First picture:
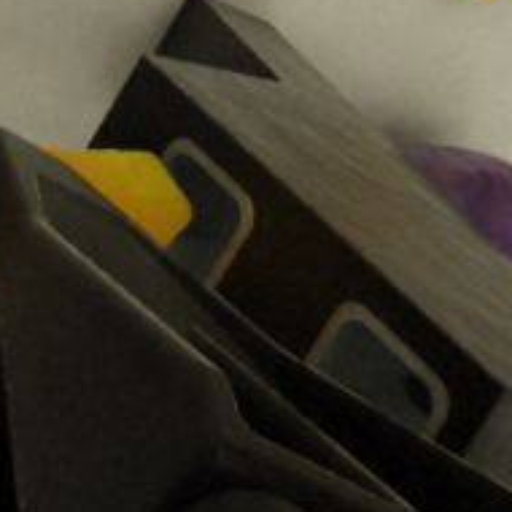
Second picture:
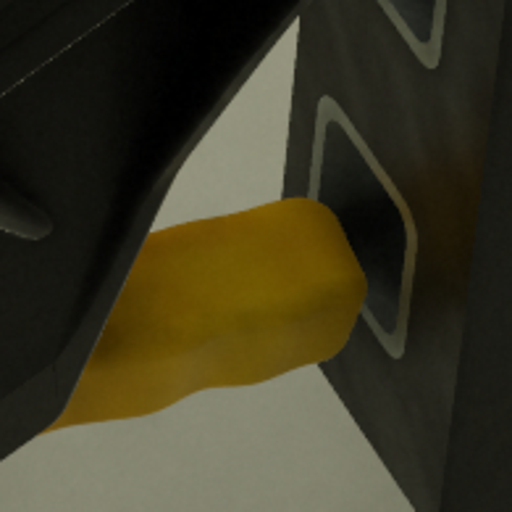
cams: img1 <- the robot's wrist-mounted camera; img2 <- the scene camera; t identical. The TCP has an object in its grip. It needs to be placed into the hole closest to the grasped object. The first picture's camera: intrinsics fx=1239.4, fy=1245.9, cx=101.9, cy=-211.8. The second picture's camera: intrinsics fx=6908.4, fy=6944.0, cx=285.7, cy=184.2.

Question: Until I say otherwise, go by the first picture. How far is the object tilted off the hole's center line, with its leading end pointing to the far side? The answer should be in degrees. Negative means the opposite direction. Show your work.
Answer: Leading end at (158, 207)
10 mm back along its center line: (120, 208)
If it were straight, that would be at (117, 204)
The difference has a component of 3.7 px to the near side
At about 5.42 px/mm, that's 3.7 / 5.42 = 0.7 mm
Its rear end leans asin(0.7 / 10) = 4° that way, so its leading end points to the far side
Final answer: 4
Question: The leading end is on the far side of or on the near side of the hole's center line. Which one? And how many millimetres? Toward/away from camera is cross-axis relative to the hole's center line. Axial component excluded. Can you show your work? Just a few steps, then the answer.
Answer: The first picture: leading end at (158, 207), hole at (187, 220)
The second picture: leading end at (341, 273), hole at (360, 226)
Let g be the gap along the axis, d the offset away from the first picture's camera, and s the offset downward in the first picture
s ≈ -1.6 mm
In the first picture it looks 4.4 mm out along the axis: 0.58 g + 0.82 d + 0.01 s = 4.4
In the second picture it looks 2.9 mm out along the axis: 0.93 g + 0.09 d - 0.36 s = 2.9
Solving: g = 2.1 mm, d = 3.9 mm
Final answer: Far side, 3.9 mm
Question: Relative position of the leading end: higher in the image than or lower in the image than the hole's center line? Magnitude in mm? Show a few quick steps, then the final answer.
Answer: Leading end at (158, 207), hole at (187, 220)
Gap along the axis ≈ 2.1 mm
Pushed straight in, it lands at (166, 208)
Its miss has a component of 11.3 px toward the top of the picture
Scale that way ≈ 7.02 px/mm
Offset = 11.3 / 7.02 = 1.6 mm
Final answer: Higher, 1.6 mm
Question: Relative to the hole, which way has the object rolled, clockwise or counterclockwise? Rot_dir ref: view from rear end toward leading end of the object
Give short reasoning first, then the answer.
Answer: Across its leading end, its midline runs from (137, 178) to (179, 238)
Matched to the hole, that would run from (133, 183) to (183, 232)
So it's rolled about 11° clockwise
Final answer: Clockwise
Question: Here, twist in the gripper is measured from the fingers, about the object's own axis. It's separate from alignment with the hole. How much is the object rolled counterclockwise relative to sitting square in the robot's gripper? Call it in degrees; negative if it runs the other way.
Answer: -6
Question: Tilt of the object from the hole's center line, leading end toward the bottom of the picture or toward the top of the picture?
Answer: Up
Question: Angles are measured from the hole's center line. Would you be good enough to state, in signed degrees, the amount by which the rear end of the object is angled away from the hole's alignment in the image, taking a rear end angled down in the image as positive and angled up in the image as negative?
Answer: +2°
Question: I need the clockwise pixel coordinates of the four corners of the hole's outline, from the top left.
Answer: (180, 145), (248, 211), (194, 300), (129, 229)
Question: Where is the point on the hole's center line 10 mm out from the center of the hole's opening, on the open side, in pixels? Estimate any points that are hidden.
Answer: (146, 218)
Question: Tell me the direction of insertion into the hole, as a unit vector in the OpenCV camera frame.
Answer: [0.63, 0.28, 0.73]
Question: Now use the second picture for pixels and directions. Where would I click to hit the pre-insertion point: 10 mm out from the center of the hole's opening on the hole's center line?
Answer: (259, 258)
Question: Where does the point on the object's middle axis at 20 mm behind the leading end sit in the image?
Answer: (139, 323)
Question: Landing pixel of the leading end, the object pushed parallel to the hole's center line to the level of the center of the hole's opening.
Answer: (362, 266)
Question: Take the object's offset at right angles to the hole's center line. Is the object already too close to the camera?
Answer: No
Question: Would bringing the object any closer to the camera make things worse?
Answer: No
